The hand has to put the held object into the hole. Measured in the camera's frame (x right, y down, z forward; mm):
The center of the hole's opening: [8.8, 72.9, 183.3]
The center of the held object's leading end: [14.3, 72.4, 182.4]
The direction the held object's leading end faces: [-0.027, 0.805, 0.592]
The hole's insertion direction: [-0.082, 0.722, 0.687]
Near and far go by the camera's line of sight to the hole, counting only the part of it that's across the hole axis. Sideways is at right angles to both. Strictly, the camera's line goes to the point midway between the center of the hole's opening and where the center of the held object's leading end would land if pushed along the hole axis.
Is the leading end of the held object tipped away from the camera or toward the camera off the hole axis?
toward
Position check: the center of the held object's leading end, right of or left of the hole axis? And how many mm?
right, 5.2 mm
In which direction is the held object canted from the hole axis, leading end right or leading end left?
right
